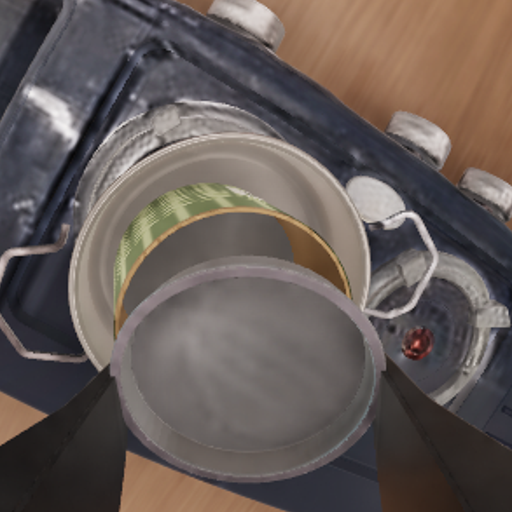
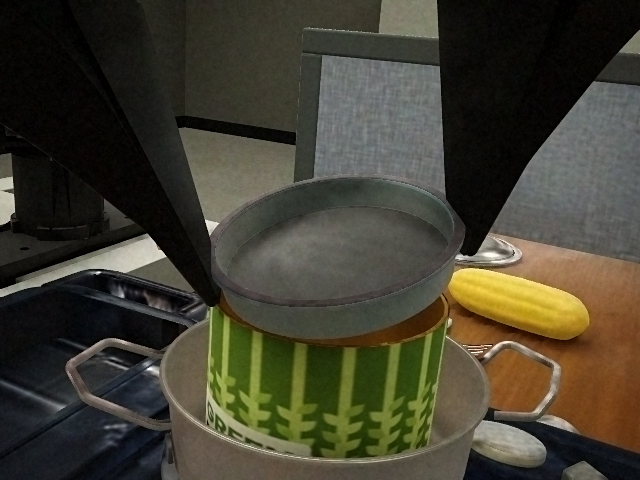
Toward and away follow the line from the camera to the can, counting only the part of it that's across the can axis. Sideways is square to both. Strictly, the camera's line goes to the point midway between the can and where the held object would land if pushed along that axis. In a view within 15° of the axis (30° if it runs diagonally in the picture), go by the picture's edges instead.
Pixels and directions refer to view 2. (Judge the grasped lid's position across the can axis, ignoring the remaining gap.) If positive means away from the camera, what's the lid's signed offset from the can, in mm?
-5.5 mm
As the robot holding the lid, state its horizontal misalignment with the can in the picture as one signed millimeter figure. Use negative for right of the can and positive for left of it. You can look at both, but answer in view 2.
-1.3 mm
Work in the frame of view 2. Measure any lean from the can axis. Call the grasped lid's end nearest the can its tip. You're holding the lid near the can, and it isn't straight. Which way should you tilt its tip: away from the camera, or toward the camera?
toward
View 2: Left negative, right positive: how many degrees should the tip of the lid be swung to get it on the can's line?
-11°
